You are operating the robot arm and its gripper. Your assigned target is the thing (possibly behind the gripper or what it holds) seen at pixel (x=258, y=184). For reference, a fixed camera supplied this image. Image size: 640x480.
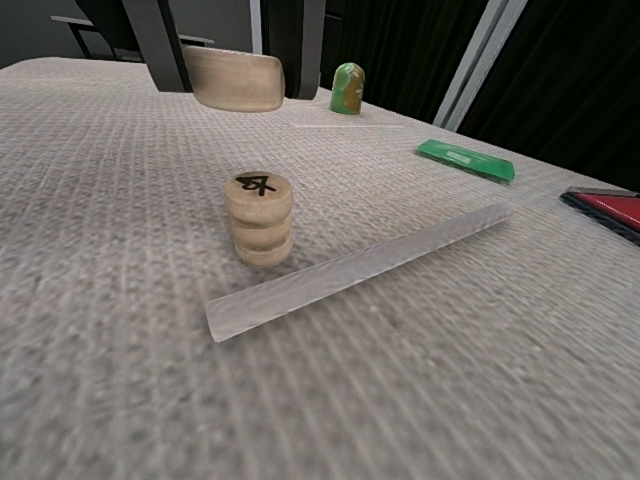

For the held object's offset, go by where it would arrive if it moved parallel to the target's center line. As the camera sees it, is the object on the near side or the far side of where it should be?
the far side
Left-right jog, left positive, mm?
-2.2 mm
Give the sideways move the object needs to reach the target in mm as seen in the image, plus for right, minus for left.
+2.2 mm
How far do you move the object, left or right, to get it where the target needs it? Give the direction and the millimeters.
2.2 mm right
